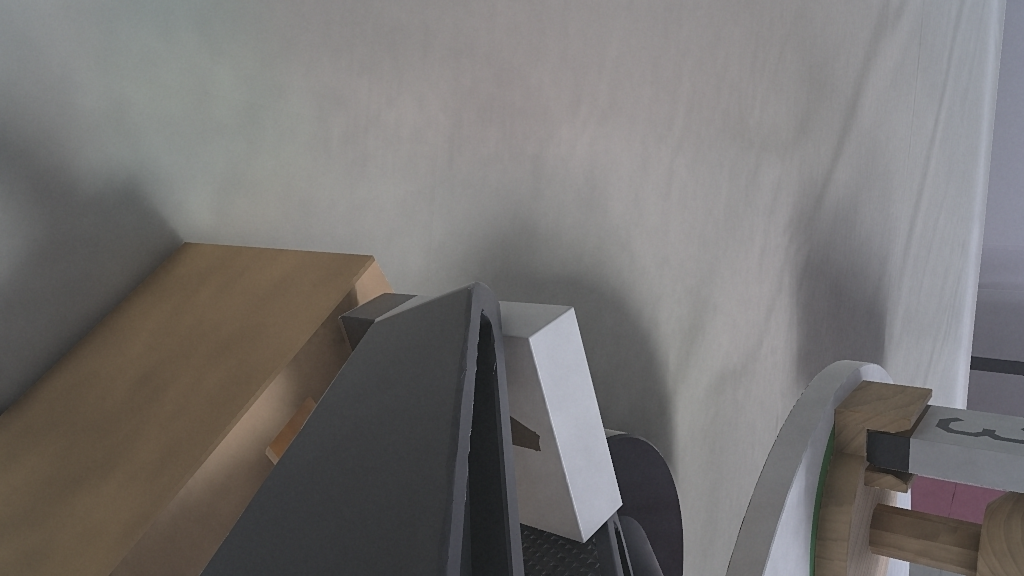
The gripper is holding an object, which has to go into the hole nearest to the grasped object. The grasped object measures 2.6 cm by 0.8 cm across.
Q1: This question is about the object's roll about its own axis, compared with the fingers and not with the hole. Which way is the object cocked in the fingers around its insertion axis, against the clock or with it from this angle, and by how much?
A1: With the clock, 17°
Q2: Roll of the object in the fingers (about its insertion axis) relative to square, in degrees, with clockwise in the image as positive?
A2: 17°
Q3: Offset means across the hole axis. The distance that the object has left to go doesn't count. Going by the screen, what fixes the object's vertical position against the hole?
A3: Bring it lower
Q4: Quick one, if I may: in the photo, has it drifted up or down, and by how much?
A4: Up, 14 mm
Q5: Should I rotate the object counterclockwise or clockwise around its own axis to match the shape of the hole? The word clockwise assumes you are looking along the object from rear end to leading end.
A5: counterclockwise
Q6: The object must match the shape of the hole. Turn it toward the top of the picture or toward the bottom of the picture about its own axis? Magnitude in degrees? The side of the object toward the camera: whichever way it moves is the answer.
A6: down, 18°
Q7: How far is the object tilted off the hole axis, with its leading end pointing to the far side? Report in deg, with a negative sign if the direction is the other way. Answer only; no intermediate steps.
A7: 9
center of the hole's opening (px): x=336, y=487
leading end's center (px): x=383, y=388
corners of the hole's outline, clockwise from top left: x=309, y=395, x=396, y=516, x=361, y=570, x=264, y=451
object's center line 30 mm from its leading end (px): x=545, y=420
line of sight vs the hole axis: 47°
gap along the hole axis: 4 mm
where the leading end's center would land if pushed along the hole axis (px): x=363, y=384
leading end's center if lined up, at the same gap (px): x=357, y=493
